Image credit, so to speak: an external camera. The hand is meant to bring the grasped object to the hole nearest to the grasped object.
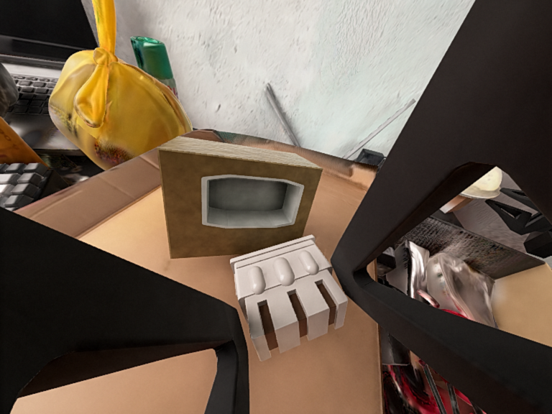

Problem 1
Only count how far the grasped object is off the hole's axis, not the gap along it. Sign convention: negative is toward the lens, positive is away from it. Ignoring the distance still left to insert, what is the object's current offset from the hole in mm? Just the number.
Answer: 29.3
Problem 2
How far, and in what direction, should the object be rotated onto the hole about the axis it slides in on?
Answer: 17.3 degrees clockwise
